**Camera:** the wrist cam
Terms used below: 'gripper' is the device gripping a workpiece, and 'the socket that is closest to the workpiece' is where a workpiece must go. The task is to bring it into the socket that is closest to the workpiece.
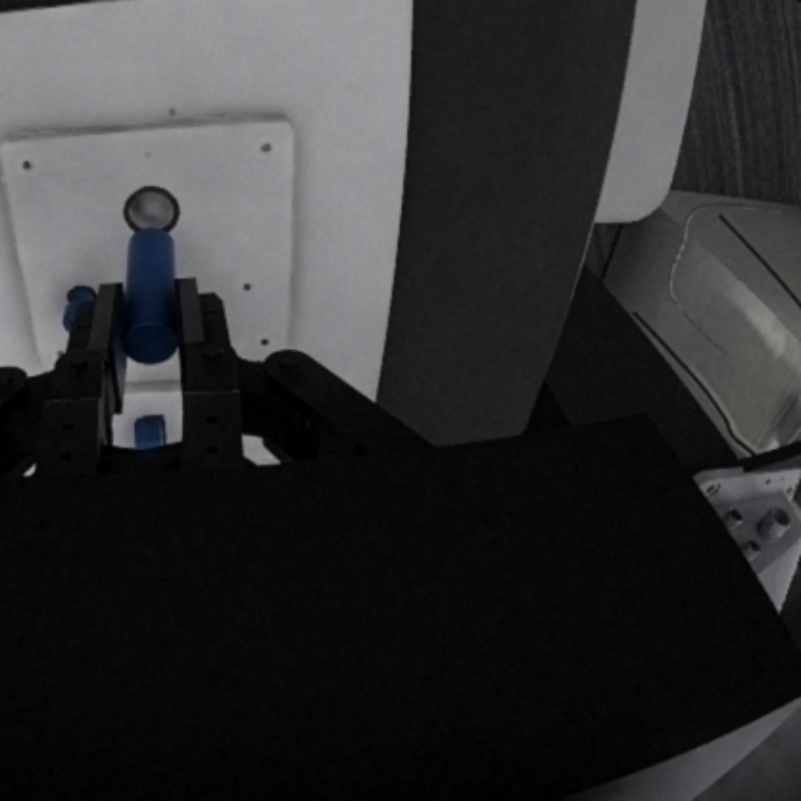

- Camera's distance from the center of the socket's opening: 27.1 cm
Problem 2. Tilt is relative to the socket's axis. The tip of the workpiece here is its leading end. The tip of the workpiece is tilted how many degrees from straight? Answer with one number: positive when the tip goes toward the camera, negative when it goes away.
+4°
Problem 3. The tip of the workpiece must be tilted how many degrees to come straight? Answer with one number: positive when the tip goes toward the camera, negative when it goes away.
-4°
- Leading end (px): [151, 246]
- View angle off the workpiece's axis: 34°
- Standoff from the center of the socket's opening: 36.4 mm
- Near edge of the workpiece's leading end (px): [151, 226]
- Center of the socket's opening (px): [151, 212]
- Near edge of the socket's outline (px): [151, 191]
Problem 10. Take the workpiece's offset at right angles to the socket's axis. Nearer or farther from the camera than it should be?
nearer
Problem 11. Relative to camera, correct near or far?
Far
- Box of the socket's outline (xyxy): [129, 192, 173, 231]
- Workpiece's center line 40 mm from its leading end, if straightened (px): [150, 314]
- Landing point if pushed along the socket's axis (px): [151, 199]
